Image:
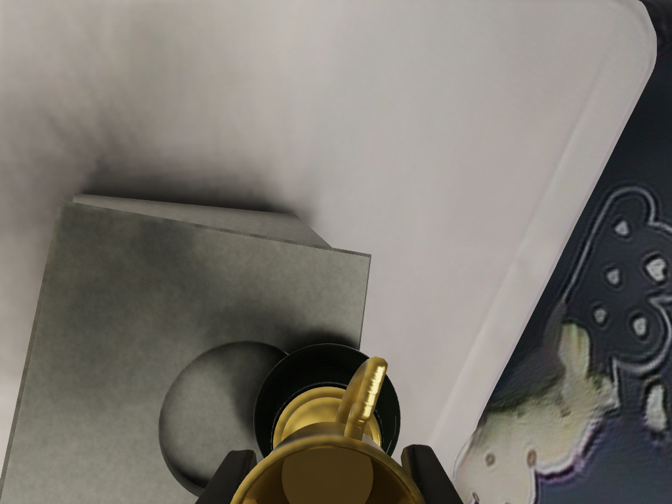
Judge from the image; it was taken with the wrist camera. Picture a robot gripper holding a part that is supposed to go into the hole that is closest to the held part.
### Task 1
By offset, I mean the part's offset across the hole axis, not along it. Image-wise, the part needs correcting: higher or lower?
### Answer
Lower
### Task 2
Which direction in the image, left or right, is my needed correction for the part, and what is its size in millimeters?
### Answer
Left, 26.8 mm
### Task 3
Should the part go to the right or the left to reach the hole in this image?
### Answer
The left
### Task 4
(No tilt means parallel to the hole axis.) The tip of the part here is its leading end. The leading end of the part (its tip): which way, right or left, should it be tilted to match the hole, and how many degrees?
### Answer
Left, 15.4°
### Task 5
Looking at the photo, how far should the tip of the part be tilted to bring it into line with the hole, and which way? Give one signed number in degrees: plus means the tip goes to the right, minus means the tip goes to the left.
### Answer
-15.4°
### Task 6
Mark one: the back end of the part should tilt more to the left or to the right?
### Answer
right
